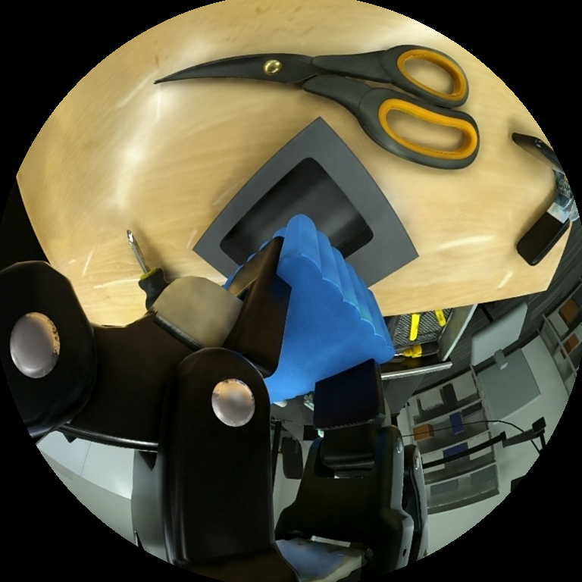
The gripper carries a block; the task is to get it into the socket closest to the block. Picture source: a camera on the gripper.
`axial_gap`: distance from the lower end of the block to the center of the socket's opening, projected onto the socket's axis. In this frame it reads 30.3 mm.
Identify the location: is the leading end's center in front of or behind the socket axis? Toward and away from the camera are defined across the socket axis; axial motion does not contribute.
behind
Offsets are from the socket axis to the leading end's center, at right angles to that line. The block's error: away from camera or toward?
Away from the camera.
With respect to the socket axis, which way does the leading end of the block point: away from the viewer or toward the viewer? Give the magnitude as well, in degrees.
away, 2.5 degrees
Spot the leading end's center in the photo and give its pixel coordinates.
(282, 303)
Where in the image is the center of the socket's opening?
(292, 240)
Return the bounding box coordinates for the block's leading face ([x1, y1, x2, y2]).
[199, 209, 377, 356]
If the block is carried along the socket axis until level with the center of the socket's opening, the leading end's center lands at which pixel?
(289, 263)
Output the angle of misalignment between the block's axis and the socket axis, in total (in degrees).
2.8 degrees
